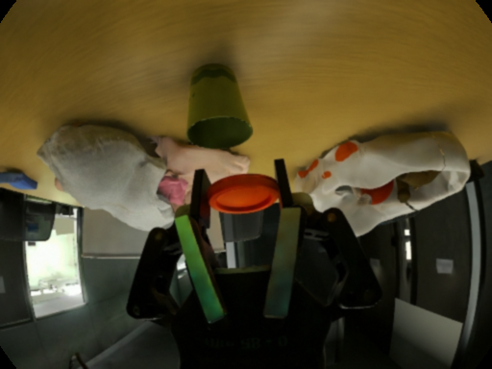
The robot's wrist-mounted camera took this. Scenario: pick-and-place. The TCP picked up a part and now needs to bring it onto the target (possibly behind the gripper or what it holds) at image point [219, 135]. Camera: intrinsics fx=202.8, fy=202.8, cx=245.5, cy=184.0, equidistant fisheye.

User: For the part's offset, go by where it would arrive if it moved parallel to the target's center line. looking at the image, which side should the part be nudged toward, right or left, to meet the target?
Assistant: left
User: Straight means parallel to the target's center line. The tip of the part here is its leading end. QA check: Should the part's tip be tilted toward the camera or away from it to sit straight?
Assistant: The tip should be tilted 13.9° toward the camera.
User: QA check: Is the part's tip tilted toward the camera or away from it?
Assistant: The tip is tilted 13.9° away from the camera.
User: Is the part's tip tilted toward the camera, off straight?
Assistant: No.
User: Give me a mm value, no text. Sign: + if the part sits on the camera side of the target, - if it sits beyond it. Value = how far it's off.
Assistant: -20
